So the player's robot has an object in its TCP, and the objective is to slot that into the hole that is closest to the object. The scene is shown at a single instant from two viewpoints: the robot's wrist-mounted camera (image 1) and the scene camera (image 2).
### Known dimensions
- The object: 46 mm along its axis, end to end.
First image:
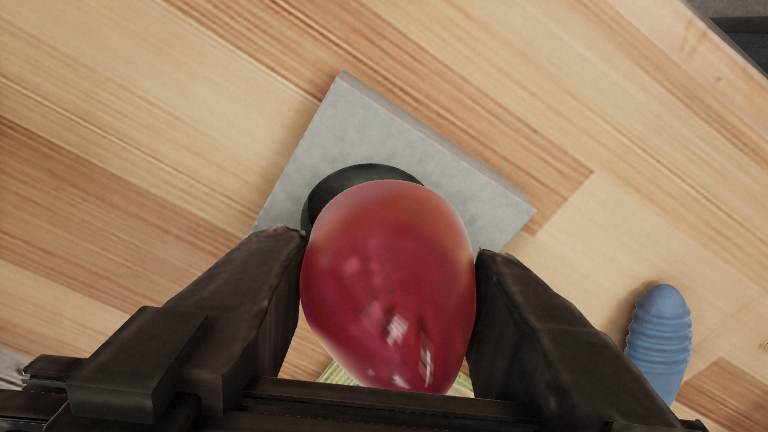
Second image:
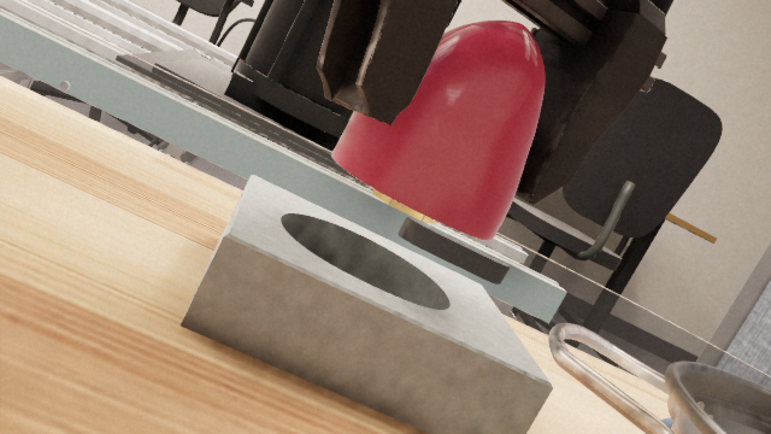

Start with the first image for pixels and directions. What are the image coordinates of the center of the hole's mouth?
(370, 228)
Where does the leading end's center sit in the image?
(388, 250)
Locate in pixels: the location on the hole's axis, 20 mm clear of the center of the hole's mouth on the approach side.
(366, 264)
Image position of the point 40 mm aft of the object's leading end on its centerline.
(385, 369)
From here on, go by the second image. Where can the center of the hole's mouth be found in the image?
(366, 258)
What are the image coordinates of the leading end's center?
(412, 196)
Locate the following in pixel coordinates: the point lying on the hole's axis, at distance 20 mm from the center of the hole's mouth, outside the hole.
(407, 181)
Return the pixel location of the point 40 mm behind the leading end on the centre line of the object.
(495, 38)
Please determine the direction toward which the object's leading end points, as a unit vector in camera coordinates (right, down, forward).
[-0.46, 0.87, 0.17]
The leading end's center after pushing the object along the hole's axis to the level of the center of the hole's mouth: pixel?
(378, 259)
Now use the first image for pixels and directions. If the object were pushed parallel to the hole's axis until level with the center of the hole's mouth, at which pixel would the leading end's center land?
(388, 222)
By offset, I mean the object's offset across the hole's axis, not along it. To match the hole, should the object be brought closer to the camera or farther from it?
Farther
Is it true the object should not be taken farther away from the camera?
No
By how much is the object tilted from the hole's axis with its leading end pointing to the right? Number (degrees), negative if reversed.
1
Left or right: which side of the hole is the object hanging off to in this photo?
right
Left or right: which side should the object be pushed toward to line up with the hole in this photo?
left
